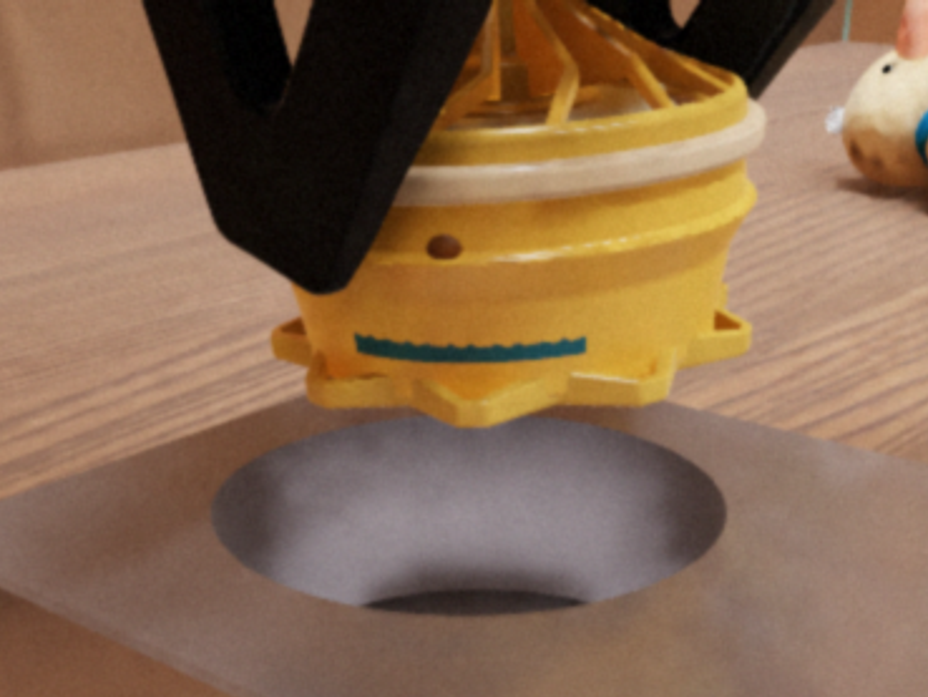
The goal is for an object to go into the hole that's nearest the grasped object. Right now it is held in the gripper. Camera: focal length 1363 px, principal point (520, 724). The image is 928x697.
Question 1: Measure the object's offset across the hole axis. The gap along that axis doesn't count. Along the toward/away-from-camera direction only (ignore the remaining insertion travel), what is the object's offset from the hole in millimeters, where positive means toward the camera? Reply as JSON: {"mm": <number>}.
{"mm": -13}

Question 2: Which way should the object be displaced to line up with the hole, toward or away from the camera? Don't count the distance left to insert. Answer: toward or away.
toward

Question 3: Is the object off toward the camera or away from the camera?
away from the camera

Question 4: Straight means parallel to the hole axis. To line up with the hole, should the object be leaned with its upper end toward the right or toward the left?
Its upper end should be leaned toward the right.

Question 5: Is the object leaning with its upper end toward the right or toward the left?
Its upper end is leaning toward the left.

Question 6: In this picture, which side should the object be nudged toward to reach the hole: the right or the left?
It should be nudged toward the left.

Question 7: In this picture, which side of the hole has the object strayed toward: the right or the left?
It has strayed toward the right.

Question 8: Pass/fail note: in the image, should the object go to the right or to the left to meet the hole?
To the left
